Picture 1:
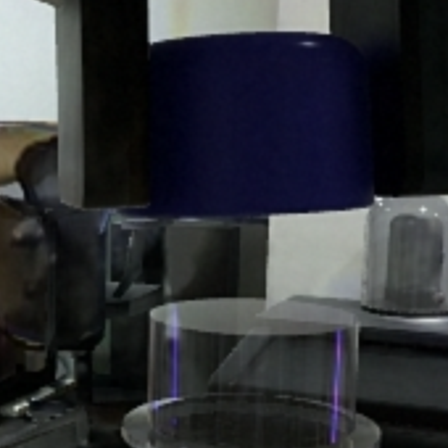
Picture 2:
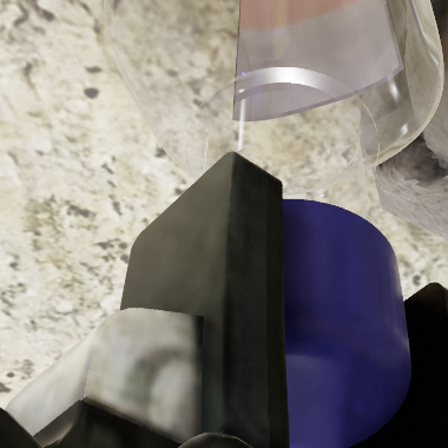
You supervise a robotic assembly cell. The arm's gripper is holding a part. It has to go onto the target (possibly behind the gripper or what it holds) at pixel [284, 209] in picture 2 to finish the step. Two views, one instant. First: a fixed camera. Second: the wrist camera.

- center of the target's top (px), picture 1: (253, 314)
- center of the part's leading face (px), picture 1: (243, 210)
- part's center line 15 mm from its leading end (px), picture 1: (239, 86)
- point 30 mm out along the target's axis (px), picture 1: (262, 65)
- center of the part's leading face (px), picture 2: (285, 278)
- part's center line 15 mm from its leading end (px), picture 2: (287, 371)
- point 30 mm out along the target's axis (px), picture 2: (287, 371)
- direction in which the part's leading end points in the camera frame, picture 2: [-0.05, -0.63, 0.77]
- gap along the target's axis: 0.0126 m
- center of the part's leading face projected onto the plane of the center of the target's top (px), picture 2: (284, 218)
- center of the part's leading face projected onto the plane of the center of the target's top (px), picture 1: (240, 312)
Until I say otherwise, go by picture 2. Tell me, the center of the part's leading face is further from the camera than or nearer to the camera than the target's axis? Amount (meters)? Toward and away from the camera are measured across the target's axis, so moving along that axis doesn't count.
0.0019 m further
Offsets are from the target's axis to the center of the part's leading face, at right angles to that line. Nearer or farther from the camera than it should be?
farther
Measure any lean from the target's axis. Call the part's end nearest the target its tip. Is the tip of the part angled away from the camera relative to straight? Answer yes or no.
no
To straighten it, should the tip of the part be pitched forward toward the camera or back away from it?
The tip should be pitched back away from the camera.
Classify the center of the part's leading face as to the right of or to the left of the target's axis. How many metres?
0.0000 m
